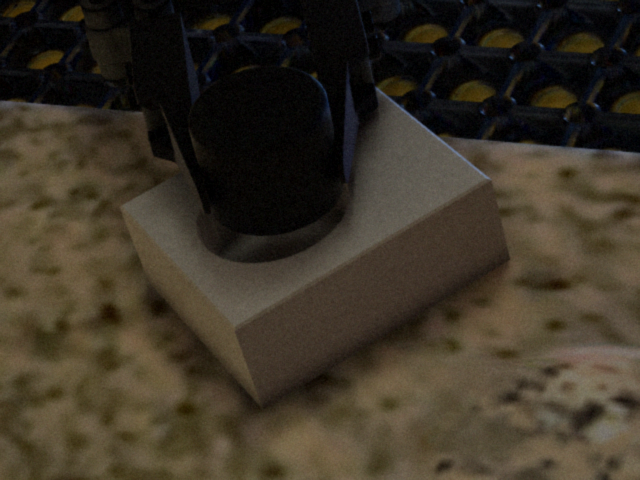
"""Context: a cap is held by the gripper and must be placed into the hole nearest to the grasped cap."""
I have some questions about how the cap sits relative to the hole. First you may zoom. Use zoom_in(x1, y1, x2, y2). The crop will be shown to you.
zoom_in(120, 0, 460, 340)
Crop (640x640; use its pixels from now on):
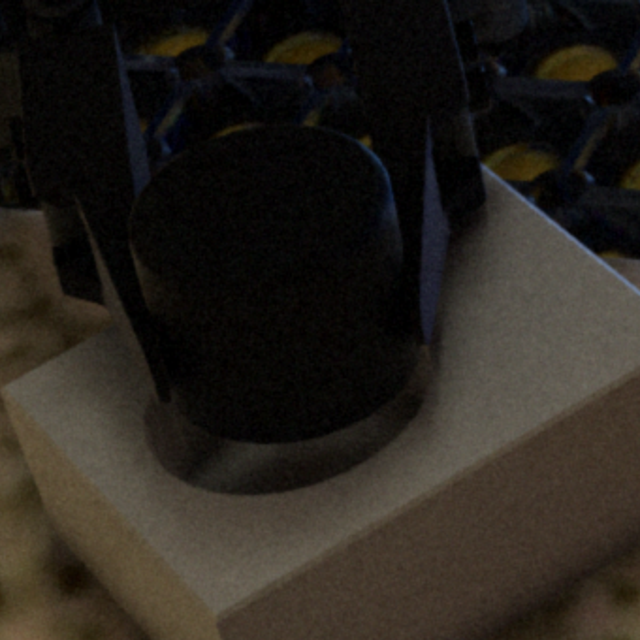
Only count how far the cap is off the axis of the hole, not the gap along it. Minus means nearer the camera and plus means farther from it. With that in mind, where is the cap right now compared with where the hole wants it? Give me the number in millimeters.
+1 mm
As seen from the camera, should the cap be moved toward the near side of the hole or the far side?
near
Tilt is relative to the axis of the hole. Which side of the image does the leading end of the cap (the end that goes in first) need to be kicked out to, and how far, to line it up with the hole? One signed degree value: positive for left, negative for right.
-4°
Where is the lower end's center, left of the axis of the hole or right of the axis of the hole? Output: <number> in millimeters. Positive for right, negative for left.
2
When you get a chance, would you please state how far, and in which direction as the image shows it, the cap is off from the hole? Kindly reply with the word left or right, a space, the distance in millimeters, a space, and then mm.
right 2 mm
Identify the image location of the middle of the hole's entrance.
[287, 393]
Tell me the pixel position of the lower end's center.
[294, 357]
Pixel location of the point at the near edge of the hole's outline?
[316, 484]
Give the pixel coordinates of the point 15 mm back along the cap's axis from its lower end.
[271, 260]
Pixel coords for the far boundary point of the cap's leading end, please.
[269, 282]
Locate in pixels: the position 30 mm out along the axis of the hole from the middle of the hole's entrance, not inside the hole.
[223, 199]
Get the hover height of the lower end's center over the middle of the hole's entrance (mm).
4
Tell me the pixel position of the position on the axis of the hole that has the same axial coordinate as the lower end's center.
[279, 369]
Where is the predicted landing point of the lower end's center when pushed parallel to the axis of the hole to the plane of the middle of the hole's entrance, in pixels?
[302, 381]
